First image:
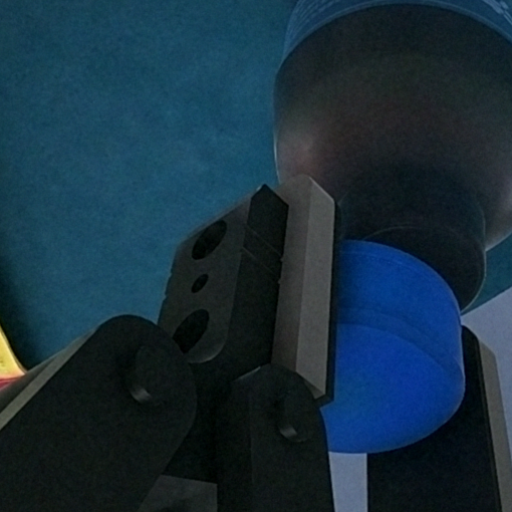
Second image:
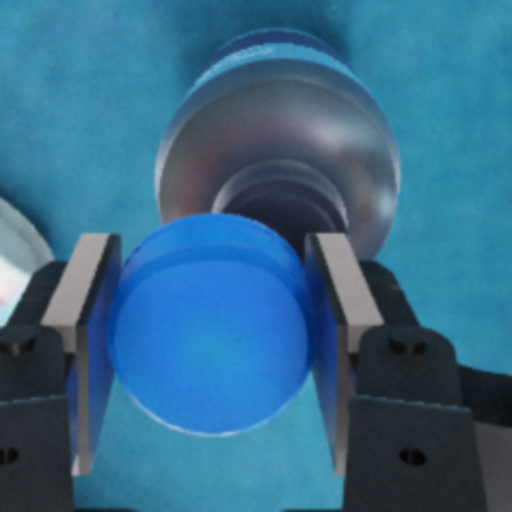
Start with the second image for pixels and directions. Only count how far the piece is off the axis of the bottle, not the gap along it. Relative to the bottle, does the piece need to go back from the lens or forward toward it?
Forward toward the lens, 2.2 mm.

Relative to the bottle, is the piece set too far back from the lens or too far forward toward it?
Too far back from the lens, 2.2 mm.

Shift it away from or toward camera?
Toward

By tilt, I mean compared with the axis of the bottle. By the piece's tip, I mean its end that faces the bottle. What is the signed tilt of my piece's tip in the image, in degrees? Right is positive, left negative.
-3°

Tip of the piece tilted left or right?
Left

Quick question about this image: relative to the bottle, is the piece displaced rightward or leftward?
It's displaced leftward.

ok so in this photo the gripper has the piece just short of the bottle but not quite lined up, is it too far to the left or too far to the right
too far to the left

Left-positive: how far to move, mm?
-12.6 mm
